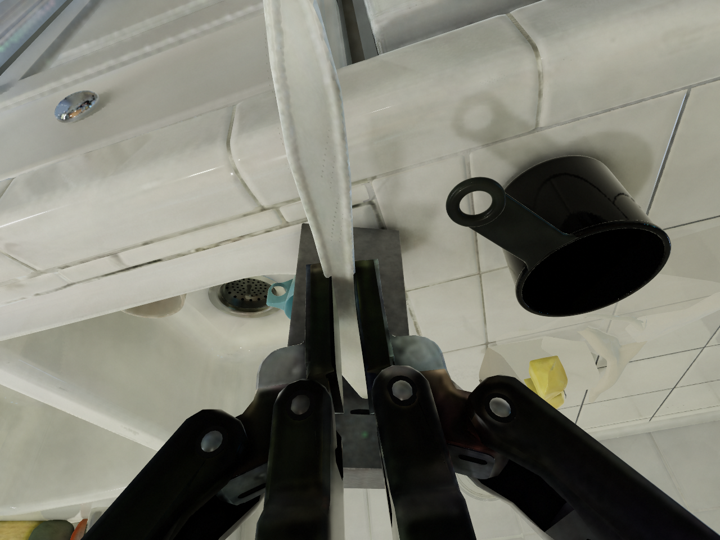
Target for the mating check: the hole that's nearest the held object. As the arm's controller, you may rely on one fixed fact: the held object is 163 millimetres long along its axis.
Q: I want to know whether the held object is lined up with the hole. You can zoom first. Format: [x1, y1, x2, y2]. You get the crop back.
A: [320, 340, 420, 440]
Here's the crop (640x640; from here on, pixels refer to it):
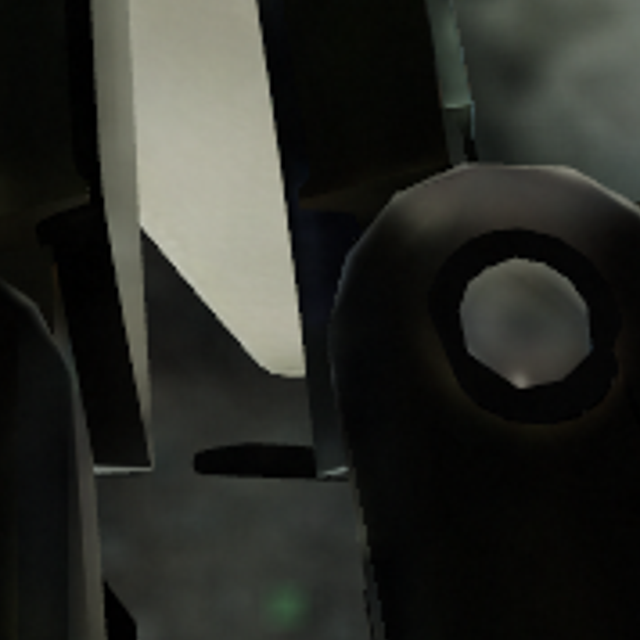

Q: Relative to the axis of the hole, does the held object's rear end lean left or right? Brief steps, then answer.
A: Leading end at (300, 373)
30 mm back along its center line: (266, 178)
If it were straight, that would be at (361, 170)
The difference has a component of 88.5 px left
At about 16.49 px/mm, that's 88.5 / 16.49 = 5.4 mm
Its rear end leans asin(5.4 / 30) = 10° that way, so its leading end points right
Final answer: left

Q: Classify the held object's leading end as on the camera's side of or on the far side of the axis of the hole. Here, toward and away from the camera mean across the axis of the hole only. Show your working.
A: Leading end at (300, 373), hole at (273, 460)
Gap along the axis ≈ 2.9 mm
Pushed straight in, it lands at (295, 390)
Its miss has a component of 73.9 px away from the camera
Scale that way ≈ 13.79 px/mm
Offset = 73.9 / 13.79 = 5.4 mm
Final answer: far side

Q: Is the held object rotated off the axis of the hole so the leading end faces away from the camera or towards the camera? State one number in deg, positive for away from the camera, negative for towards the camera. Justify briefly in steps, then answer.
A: Leading end at (300, 373)
30 mm back along its center line: (266, 178)
If it were straight, that would be at (361, 170)
The difference has a component of 32.4 px towards the camera
At about 14.78 px/mm, that's 32.4 / 14.78 = 2.2 mm
Its rear end leans asin(2.2 / 30) = 4° that way, so its leading end points away from the camera
Final answer: +4

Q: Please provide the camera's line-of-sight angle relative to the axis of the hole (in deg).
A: 23

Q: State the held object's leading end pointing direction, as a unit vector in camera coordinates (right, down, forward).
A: [0.08, 0.63, 0.77]
